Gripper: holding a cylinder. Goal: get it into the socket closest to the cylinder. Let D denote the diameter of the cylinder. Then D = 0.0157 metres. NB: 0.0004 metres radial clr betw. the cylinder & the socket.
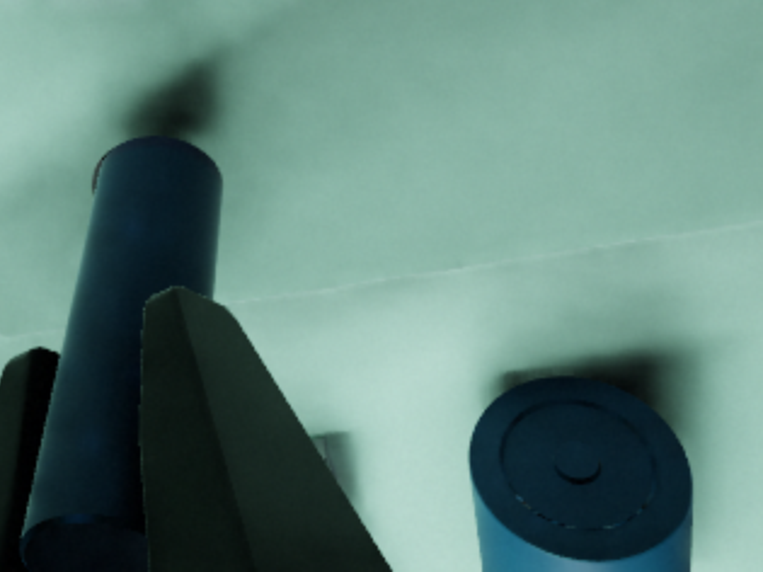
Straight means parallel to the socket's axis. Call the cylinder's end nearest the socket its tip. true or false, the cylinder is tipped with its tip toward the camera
true
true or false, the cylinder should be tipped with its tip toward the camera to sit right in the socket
false
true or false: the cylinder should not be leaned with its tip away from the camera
false
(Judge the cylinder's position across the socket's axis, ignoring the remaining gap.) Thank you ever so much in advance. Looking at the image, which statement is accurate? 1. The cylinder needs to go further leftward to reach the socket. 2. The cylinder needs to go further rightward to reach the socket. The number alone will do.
1
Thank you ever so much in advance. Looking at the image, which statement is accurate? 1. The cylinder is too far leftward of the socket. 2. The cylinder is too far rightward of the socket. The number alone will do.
2
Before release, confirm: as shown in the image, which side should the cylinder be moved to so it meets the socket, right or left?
Left
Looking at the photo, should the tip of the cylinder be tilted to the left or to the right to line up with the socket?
To the left.
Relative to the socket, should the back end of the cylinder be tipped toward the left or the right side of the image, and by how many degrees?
Toward the right side, 4 degrees
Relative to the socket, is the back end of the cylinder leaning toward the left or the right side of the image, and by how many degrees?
Toward the left side, 4 degrees
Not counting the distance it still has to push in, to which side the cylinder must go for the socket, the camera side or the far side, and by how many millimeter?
To the far side, 8 mm.
